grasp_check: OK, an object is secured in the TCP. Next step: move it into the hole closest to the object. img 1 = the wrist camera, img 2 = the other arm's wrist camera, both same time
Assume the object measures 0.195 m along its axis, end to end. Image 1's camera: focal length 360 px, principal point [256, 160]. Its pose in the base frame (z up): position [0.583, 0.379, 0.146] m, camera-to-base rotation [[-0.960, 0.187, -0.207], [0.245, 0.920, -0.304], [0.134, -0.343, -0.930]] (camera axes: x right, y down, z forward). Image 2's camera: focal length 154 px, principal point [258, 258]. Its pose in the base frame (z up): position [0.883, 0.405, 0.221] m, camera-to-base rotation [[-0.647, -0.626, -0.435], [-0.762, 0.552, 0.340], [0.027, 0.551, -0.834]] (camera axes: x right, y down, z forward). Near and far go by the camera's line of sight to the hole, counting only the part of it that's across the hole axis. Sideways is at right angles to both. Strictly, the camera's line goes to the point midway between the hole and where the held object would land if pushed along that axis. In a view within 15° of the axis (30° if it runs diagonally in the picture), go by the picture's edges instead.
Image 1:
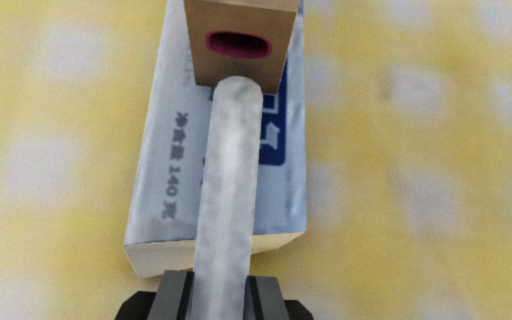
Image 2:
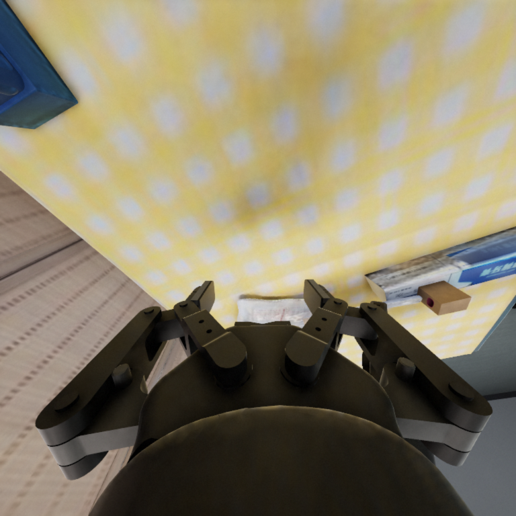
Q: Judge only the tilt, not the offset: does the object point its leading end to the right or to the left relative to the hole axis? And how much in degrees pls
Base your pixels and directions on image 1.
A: 1 degree right
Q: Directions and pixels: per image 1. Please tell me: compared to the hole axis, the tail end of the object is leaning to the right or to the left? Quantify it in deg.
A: 1 degree left
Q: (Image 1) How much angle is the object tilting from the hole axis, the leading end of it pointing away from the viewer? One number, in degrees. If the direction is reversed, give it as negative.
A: -5
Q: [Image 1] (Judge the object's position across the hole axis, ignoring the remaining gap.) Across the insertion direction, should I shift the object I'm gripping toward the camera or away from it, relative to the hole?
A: I should shift it toward the camera.
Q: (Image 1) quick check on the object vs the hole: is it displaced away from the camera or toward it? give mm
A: away from the camera, 11 mm
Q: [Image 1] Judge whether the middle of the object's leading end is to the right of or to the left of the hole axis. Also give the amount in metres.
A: 0.002 m right
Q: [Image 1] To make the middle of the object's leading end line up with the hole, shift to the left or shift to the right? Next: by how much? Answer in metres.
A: 0.002 m left
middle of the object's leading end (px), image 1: [240, 77]
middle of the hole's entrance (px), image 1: [238, 45]
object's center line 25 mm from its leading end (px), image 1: [230, 159]
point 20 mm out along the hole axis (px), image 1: [230, 111]
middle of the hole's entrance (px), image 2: [430, 302]
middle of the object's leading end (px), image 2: [421, 298]
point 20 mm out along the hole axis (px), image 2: [415, 305]
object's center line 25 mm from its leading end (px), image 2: [403, 301]
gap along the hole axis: 0.003 m
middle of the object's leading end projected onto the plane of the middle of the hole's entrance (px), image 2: [423, 297]
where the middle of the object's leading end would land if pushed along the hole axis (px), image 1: [241, 70]
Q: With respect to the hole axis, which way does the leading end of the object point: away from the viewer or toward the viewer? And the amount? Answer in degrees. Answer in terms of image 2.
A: 2 degrees toward
